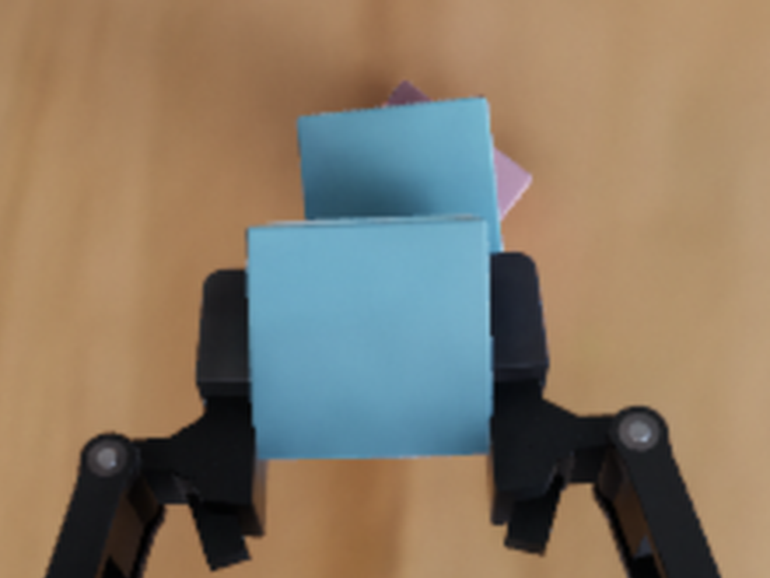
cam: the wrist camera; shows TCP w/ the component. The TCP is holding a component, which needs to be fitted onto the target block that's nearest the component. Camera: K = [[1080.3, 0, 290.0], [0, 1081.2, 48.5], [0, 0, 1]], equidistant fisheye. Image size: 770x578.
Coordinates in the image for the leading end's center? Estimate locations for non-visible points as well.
(375, 316)
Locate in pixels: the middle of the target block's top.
(399, 202)
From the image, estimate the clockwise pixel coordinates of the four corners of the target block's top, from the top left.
(294, 115), (486, 93), (507, 289), (312, 308)
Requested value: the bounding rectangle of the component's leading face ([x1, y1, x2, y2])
[273, 214, 477, 414]
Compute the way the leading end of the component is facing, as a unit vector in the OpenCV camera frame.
[0.10, 0.14, 0.99]
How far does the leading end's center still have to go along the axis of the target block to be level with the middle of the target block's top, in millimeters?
Hard to tell from nearly end-on: about 0 to 11 mm. A look from the side would settle it.
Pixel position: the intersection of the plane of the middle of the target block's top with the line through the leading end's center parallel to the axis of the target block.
(377, 314)
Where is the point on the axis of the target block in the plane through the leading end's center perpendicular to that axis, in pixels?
(398, 202)
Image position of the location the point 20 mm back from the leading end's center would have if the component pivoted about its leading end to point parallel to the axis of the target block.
(361, 332)
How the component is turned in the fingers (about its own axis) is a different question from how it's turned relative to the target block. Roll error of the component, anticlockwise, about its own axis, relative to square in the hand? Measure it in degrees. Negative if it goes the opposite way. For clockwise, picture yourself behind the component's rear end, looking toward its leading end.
-1
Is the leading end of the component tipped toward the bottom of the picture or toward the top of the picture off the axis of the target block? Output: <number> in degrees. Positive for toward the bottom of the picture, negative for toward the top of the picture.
0
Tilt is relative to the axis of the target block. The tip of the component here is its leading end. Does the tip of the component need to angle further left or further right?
Further right
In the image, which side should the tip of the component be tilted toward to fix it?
Right
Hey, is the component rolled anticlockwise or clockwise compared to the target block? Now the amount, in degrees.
4 degrees clockwise
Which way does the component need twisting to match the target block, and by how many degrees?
Counterclockwise, 4°
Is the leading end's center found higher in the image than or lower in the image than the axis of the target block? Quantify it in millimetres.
17.3 mm lower
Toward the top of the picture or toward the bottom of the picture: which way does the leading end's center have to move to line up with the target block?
up
